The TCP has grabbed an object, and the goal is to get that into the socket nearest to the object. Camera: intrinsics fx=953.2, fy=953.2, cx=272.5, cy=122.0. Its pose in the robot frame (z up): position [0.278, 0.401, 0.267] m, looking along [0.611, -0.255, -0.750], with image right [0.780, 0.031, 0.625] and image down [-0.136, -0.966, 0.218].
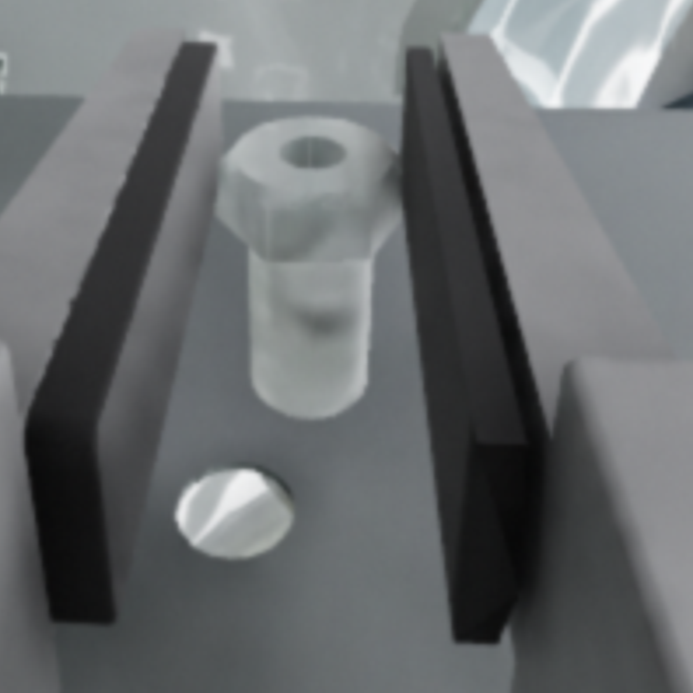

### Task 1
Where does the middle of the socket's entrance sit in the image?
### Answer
(235, 508)
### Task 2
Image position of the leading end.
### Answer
(308, 381)
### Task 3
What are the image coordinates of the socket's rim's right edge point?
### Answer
(294, 507)
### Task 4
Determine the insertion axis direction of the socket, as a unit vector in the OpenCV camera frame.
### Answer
[0.01, 0.89, 0.45]
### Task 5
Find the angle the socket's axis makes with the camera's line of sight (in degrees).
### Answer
41
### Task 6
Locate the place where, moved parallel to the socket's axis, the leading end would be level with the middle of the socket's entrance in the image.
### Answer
(307, 468)
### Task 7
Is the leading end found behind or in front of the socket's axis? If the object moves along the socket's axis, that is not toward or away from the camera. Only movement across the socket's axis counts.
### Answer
Behind
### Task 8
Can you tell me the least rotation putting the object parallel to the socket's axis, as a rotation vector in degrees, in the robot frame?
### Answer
[0, 0, 0]
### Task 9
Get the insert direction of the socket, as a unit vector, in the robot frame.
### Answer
[0.16, -0.98, -0.14]
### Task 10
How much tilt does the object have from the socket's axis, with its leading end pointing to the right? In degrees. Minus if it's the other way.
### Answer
0
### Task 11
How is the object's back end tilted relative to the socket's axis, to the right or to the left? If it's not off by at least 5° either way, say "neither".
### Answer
neither
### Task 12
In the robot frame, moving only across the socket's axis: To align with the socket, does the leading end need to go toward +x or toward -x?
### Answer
-x
